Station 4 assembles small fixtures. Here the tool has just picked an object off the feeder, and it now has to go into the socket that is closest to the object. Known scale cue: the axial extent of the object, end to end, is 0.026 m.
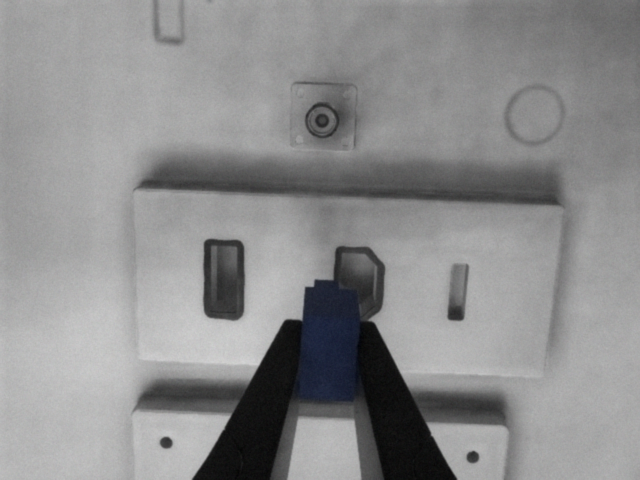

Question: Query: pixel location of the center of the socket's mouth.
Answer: (358, 286)
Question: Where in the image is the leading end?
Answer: (328, 309)
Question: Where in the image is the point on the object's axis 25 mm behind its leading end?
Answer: (328, 356)
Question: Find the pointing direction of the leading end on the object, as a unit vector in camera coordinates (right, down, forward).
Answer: [0.01, -0.32, 0.95]
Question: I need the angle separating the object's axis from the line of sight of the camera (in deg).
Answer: 24.5°
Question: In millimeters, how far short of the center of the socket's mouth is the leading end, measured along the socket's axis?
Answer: 13.2 mm
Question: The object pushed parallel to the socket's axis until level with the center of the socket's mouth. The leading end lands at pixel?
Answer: (329, 293)
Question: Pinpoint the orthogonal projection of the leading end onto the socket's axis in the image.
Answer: (360, 301)
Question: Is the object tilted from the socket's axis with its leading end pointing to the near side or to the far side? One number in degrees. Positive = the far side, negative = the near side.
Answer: -4.7
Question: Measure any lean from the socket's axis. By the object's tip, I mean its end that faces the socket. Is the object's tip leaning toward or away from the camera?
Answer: It's leaning toward the camera.
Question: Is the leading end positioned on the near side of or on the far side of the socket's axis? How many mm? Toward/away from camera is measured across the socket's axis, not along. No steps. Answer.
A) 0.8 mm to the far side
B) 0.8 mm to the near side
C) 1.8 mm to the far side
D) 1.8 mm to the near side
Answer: C
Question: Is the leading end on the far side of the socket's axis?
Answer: yes
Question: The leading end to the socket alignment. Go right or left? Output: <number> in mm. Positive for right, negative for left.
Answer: +8.2
